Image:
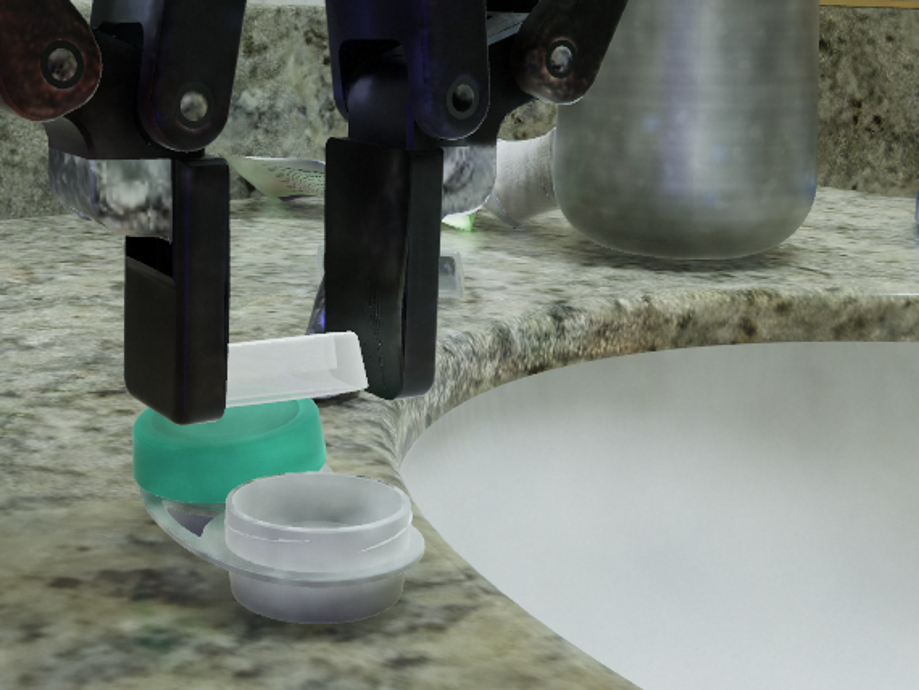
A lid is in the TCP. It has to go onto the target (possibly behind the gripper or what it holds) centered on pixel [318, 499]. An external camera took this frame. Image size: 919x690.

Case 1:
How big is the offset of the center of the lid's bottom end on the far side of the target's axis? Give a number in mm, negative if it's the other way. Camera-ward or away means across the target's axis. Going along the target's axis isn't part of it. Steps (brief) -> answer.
Leading end at [264, 399], target at [318, 499]
Gap along the axis ≈ 11.7 mm
Pushed straight on, it lands at [263, 473]
Its miss has a component of 25.0 px further from the camera
Scale that way ≈ 2.11 px/mm
Offset = 25.0 / 2.11 = 11.8 mm
Final answer: +11.8
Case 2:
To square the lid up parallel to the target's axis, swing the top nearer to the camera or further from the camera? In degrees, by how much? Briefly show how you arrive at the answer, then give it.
If it were straight, the lid would be seen about 75° from end-on
It's seen about 88° from end-on
Its top leans 88 - 75 = 13° further from the camera, so its leading end points nearer to the camera
Final answer: 13 deg nearer
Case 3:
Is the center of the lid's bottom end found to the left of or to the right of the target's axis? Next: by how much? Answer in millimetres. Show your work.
Leading end at [264, 399], target at [318, 499]
Gap along the axis ≈ 11.7 mm
Pushed straight on, it lands at [263, 473]
Its miss has a component of 54.7 px to the left
Scale that way ≈ 6.69 px/mm
Offset = 54.7 / 6.69 = 8.2 mm
Final answer: 8.2 mm left
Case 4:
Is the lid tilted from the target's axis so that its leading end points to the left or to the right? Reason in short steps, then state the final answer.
Leading end at [264, 399]
10 mm back along its center line: [257, 333]
If it were straight, that would be at [264, 335]
The difference has a component of 8.0 px to the left
At about 6.61 px/mm, that's 8.0 / 6.61 = 1.2 mm
Its top leans asin(1.2 / 10) = 7° that way, so its leading end points to the right
Final answer: Right
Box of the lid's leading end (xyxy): [159, 387, 367, 412]
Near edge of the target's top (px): [319, 531]
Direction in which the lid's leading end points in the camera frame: [0.11, 0.99, -0.06]
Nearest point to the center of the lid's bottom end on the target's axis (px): [319, 421]
